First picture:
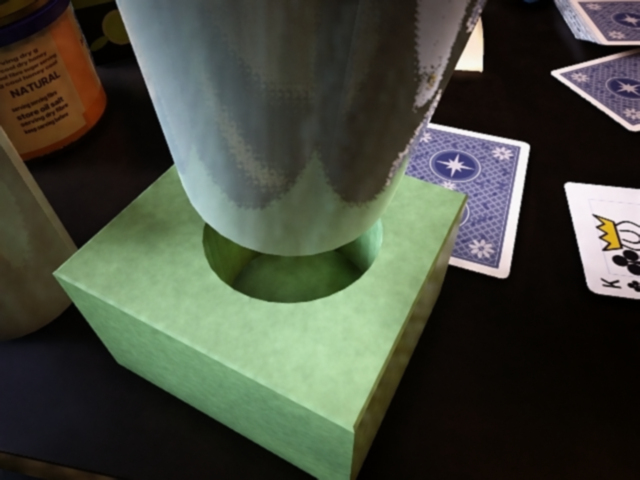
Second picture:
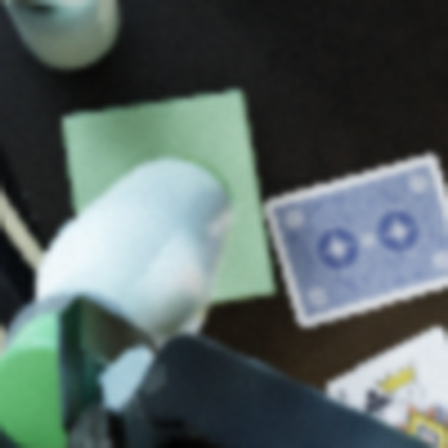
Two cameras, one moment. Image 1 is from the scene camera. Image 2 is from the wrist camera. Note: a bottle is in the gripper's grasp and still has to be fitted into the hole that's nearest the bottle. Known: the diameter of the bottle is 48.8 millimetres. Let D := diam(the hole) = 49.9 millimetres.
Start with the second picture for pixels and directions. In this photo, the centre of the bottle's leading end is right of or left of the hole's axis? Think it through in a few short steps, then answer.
Lower end at (170, 221), hole at (177, 213)
Gap along the axis ≈ 31.3 mm
Pushed straight in, it lands at (168, 225)
Its miss has a component of 8.8 px left
Scale that way ≈ 2.35 px/mm
Offset = 8.8 / 2.35 = 3.7 mm
Answer: left

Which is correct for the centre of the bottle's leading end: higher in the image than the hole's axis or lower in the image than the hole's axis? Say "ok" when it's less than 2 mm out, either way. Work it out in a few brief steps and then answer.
Lower end at (170, 221), hole at (177, 213)
Gap along the axis ≈ 31.3 mm
Pushed straight in, it lands at (168, 225)
Its miss has a component of 12.2 px down in the image
Scale that way ≈ 2.36 px/mm
Offset = 12.2 / 2.36 = 5.2 mm
Answer: lower

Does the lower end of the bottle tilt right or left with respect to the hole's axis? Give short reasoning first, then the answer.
Lower end at (170, 221)
50 mm back along its center line: (147, 254)
If it were straight, that would be at (175, 213)
The difference has a component of 28.2 px left
At about 3.04 px/mm, that's 28.2 / 3.04 = 9.3 mm
Its rear end leans asin(9.3 / 50) = 11° that way, so its lower end points right
Answer: right

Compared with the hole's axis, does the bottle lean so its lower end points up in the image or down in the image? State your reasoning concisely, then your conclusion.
Lower end at (170, 221)
50 mm back along its center line: (147, 254)
If it were straight, that would be at (175, 213)
The difference has a component of 40.9 px down in the image
At about 3.05 px/mm, that's 40.9 / 3.05 = 13.4 mm
Its rear end leans asin(13.4 / 50) = 16° that way, so its lower end points up in the image
Answer: up
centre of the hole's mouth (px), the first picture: (292, 227)
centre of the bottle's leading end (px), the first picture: (291, 153)
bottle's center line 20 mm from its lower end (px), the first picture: (294, 93)
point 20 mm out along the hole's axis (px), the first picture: (287, 173)
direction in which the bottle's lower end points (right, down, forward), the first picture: [-0.08, 0.39, 0.92]
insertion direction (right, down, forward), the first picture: [0.02, 0.65, 0.76]
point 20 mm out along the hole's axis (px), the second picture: (179, 210)
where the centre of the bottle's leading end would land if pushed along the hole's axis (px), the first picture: (298, 244)

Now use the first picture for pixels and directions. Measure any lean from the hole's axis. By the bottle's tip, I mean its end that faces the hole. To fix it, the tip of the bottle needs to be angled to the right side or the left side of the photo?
It needs to be angled to the right side.

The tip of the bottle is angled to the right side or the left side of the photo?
It is angled to the left side.

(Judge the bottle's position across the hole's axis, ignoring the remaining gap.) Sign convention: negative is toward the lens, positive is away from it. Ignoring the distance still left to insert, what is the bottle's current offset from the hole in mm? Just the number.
-6.3

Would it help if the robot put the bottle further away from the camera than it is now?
Yes
